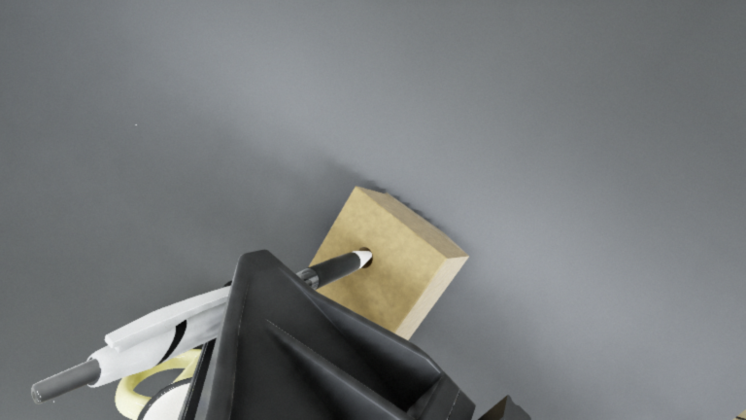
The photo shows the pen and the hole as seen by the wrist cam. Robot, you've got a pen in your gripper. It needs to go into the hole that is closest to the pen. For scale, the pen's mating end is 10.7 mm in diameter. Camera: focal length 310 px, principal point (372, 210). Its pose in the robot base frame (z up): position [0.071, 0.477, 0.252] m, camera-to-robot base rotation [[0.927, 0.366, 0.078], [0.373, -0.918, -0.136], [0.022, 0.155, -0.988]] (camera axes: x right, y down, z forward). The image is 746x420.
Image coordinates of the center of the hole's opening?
(363, 257)
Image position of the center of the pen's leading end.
(369, 254)
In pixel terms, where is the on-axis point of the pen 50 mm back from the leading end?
(315, 277)
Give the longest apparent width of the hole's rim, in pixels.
21 px
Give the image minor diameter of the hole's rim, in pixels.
17 px
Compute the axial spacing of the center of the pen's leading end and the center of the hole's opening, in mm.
2.2 mm
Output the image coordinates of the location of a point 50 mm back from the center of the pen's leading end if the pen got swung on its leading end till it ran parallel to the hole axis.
(309, 257)
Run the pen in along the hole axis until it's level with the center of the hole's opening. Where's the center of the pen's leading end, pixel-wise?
(371, 254)
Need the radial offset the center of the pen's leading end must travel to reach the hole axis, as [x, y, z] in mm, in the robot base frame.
[-3.2, -4.1, -2.4]
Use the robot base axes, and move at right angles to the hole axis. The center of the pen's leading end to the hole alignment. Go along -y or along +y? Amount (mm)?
-y, 4.1 mm
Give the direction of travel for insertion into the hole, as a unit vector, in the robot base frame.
[0.60, 0.00, -0.80]
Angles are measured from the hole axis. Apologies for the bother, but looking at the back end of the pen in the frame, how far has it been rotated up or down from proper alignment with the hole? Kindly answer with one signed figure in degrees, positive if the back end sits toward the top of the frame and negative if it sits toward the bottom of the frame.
-10°
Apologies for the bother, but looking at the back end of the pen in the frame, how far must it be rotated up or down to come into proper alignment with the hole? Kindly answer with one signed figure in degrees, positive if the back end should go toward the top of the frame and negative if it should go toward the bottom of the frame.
+10°
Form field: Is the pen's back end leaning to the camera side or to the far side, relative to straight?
The back end leans 3° to the camera side.
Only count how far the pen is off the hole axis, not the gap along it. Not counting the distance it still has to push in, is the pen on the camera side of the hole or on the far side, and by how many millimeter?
On the camera side, 5.5 mm.
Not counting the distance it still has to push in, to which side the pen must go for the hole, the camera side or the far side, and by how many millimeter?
To the far side, 5.5 mm.
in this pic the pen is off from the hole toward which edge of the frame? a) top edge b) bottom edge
a
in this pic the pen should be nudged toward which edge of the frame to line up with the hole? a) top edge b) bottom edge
b
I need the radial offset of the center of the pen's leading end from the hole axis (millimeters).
5.7 mm
